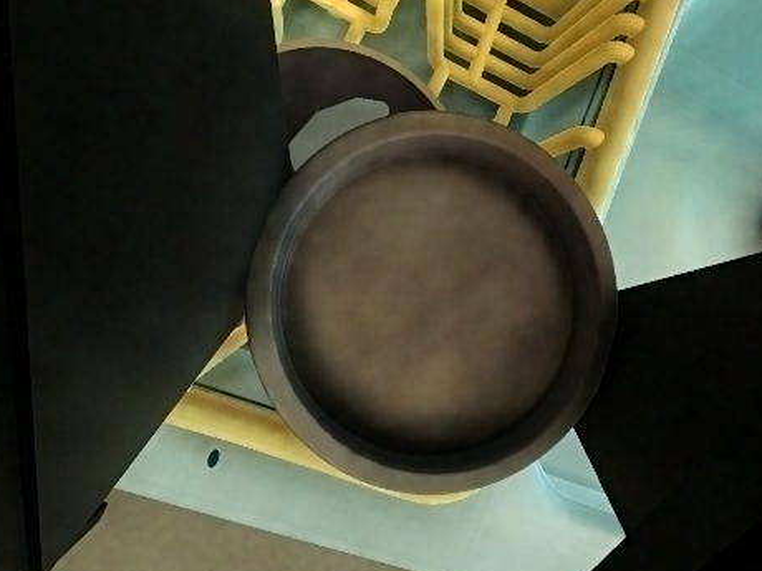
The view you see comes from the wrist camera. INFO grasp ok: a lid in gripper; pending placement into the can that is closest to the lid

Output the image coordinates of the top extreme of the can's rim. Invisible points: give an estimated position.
(332, 47)
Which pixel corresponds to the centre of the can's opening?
(333, 185)
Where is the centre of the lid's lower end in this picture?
(437, 306)
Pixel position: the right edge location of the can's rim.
(462, 191)
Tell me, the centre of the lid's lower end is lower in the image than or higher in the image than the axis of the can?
Lower
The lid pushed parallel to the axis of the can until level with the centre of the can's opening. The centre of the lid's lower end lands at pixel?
(418, 303)
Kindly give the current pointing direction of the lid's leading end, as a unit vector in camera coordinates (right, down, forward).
[-0.23, -0.05, 0.97]
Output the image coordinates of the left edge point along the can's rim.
(188, 178)
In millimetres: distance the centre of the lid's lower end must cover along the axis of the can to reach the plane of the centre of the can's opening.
Can't tell exactly when looking along the axis: about 15 to 27 mm. A look from the side would settle it.
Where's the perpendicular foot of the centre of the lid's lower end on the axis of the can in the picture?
(333, 160)
